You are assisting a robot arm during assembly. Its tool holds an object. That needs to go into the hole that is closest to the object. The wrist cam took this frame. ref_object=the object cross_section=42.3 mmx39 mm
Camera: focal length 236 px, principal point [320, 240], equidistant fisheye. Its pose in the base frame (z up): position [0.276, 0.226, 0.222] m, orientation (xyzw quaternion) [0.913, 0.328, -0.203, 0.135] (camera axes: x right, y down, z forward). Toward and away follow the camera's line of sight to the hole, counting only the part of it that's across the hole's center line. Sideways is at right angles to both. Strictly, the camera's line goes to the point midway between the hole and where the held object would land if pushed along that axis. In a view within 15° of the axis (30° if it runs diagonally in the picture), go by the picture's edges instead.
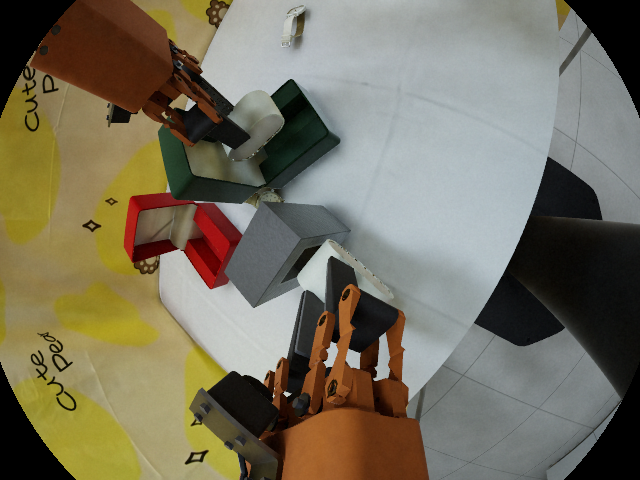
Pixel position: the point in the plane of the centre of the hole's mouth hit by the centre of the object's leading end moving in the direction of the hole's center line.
[309, 252]

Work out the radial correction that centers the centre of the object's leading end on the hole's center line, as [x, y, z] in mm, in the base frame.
[0.0, -14.5, -3.5]

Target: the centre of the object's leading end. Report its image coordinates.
[313, 256]

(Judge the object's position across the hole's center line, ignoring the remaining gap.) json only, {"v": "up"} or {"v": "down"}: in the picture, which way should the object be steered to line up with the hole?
{"v": "down"}

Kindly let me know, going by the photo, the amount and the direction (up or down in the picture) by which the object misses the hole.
Up, 11.0 mm

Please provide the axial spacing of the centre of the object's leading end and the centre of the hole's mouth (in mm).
5.2

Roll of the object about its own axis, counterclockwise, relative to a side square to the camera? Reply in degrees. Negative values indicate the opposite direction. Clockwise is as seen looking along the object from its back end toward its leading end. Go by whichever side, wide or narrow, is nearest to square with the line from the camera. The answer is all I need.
16

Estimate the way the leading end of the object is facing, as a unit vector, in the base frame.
[-1.00, -0.01, 0.00]

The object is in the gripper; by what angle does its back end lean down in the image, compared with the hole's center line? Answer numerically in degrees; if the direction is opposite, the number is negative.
-1

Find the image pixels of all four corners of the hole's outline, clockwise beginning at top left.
[304, 249], [325, 243], [302, 274], [279, 284]

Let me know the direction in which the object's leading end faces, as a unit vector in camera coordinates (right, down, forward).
[-0.71, -0.64, 0.28]

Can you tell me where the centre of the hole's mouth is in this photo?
[303, 263]

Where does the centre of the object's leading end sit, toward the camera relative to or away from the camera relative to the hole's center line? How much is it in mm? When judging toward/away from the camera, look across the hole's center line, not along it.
Hard to tell from this view: probably between 16.0 mm toward and 1.0 mm toward. A closer look or another angle would help.

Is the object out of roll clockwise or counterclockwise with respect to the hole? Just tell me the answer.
clockwise

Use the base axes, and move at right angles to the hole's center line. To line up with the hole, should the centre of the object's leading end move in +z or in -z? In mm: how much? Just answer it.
3.5 mm -z

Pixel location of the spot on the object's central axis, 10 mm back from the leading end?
[321, 264]

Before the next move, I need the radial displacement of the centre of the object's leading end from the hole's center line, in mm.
14.9
